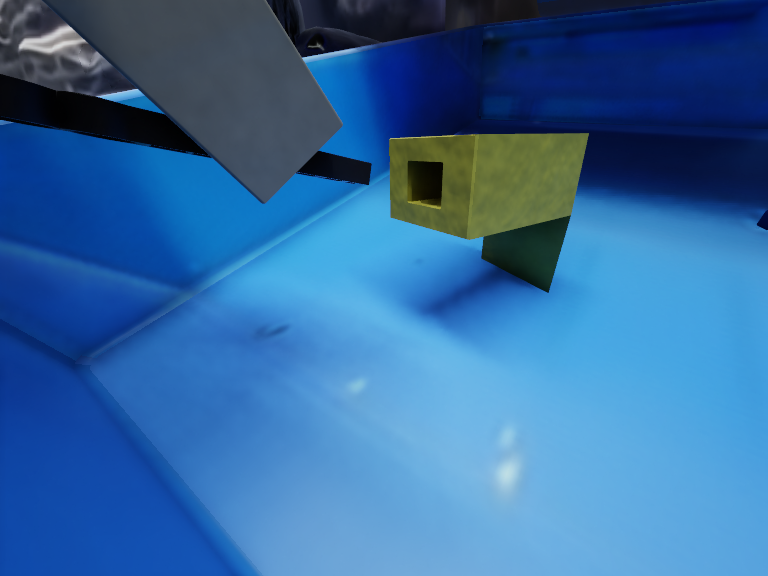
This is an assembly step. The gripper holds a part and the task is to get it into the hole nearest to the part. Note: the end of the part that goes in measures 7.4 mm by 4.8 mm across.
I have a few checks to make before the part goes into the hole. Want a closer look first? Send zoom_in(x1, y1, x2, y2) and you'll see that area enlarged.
zoom_in(280, 10, 510, 240)
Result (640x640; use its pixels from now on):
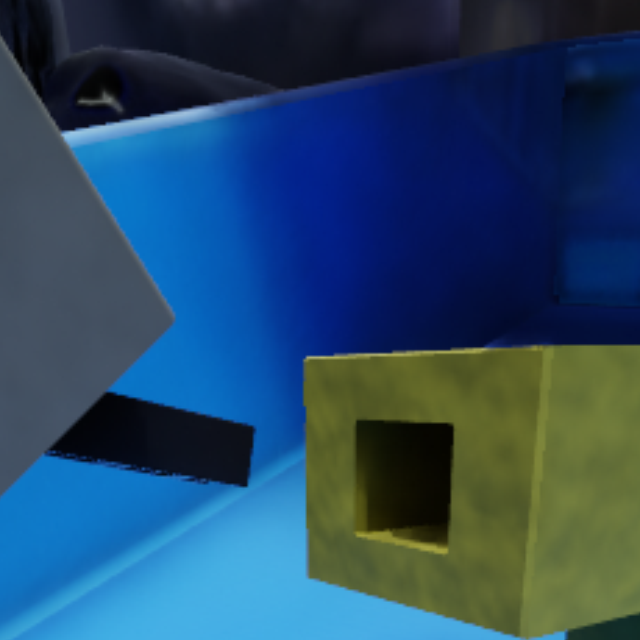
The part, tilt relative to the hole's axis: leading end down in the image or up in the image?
Down
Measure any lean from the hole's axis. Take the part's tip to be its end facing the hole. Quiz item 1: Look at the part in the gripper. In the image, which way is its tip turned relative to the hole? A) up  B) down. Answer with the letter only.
B
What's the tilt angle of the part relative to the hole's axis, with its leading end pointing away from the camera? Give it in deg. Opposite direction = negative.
2.1
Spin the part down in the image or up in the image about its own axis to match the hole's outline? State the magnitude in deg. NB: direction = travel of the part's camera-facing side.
2.6 deg down
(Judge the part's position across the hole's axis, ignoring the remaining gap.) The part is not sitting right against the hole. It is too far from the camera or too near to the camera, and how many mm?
Too far from the camera, by 6.4 mm.
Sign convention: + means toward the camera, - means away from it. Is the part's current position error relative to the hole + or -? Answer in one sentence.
The error is -.
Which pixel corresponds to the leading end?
(228, 456)
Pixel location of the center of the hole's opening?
(399, 484)
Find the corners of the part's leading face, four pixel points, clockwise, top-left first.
(209, 427), (255, 425), (247, 488), (202, 484)
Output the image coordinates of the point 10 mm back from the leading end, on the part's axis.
(118, 433)
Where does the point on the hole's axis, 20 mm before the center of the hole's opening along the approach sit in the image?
(197, 506)
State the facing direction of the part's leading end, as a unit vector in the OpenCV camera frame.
[0.81, -0.03, 0.59]
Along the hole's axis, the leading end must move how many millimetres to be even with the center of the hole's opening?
13.2 mm
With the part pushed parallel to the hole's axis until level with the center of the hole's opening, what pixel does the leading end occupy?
(352, 446)
